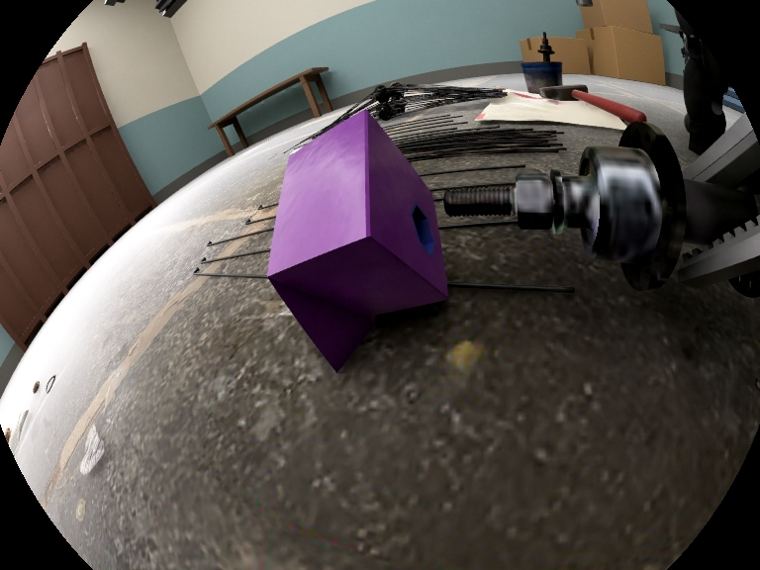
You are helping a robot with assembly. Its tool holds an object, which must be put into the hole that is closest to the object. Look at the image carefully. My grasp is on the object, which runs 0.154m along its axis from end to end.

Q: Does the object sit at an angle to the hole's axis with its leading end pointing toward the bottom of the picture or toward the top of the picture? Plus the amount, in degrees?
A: 15° up
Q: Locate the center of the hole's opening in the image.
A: (423, 229)
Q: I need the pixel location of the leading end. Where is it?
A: (446, 203)
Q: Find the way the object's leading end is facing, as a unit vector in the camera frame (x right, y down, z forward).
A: [-0.88, -0.04, 0.48]
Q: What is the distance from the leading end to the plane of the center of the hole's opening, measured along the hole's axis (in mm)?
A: 9.2
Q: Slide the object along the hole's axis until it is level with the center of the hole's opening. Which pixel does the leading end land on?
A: (416, 213)
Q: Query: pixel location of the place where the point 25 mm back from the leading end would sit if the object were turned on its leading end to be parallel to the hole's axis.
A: (534, 175)
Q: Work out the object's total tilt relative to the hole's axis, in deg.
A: 16
